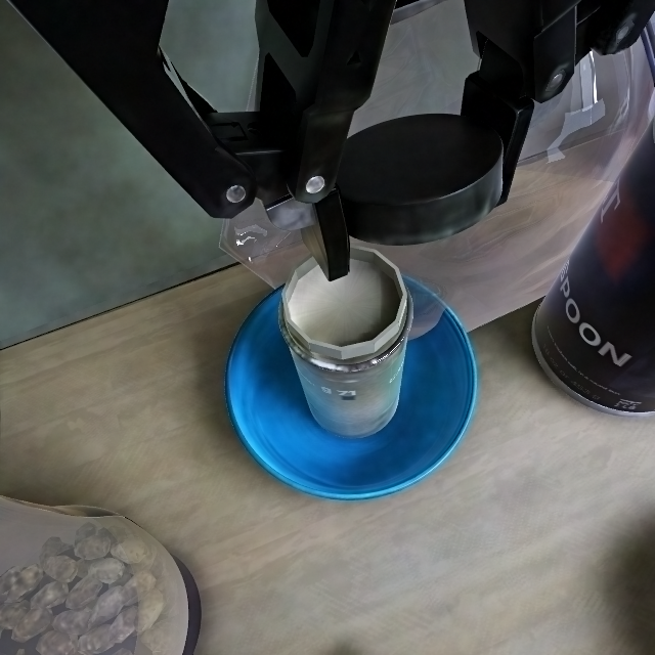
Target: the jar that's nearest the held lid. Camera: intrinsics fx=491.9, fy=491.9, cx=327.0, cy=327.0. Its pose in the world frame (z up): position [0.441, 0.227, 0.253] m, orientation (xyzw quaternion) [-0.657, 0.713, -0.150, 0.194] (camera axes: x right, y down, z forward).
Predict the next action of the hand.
Swing the held lid's top 9 degrees right and 15 degrees towards the camera, pivoting on its leading end. Shift the held lid 2.17 cm left and 1.29 cm towards the camera. Then slide it straight on.

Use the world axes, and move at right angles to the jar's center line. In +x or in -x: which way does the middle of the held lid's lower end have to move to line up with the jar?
-x

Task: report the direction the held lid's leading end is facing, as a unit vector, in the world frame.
[-0.28, -0.12, -0.95]

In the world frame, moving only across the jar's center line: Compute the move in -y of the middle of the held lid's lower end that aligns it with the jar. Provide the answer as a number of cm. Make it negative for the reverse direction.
-2.31

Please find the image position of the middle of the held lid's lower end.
(412, 193)

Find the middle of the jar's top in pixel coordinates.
(343, 293)

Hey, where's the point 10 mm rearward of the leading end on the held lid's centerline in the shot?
(409, 162)

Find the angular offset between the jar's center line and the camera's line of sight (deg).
32

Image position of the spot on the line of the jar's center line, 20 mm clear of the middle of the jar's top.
(340, 260)

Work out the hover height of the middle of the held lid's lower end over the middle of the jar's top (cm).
3.55

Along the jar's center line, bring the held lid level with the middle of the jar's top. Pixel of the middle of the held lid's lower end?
(405, 263)

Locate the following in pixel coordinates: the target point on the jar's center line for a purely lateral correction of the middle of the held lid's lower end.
(337, 228)
